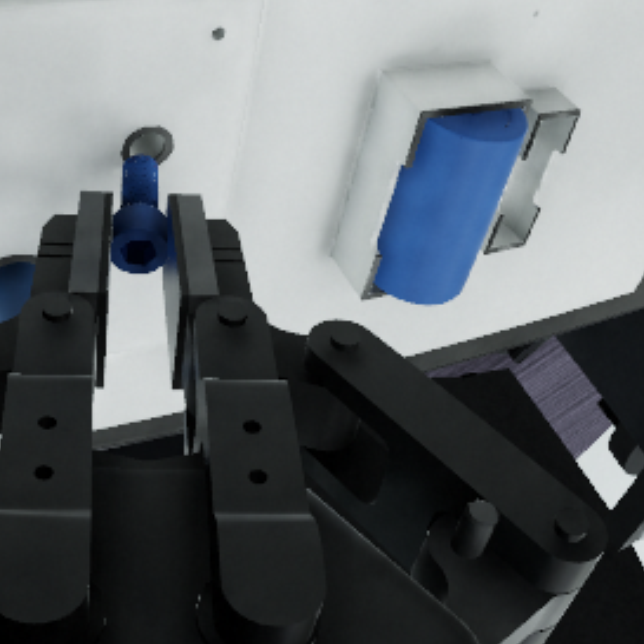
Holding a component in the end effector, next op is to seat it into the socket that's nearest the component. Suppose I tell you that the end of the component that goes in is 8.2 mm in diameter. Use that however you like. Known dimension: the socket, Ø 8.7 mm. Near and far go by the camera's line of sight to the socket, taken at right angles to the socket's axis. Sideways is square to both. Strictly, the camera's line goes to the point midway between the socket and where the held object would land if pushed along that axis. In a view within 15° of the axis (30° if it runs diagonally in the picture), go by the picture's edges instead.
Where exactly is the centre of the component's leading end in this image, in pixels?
(140, 167)

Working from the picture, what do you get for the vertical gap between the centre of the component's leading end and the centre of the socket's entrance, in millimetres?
5.6 mm

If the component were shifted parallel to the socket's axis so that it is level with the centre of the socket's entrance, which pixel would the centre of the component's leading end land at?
(132, 152)

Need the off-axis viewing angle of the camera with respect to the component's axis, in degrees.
37 degrees

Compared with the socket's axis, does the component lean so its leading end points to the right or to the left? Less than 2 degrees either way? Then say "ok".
right

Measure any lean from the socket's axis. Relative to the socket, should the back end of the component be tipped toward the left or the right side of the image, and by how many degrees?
Toward the right side, 18 degrees

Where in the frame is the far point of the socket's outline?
(154, 160)

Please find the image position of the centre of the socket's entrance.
(147, 148)

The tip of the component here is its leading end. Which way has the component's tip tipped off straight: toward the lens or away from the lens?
Away from the lens, by 9°.

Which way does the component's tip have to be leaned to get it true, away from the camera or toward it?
Toward

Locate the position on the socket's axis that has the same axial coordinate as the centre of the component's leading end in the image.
(155, 162)
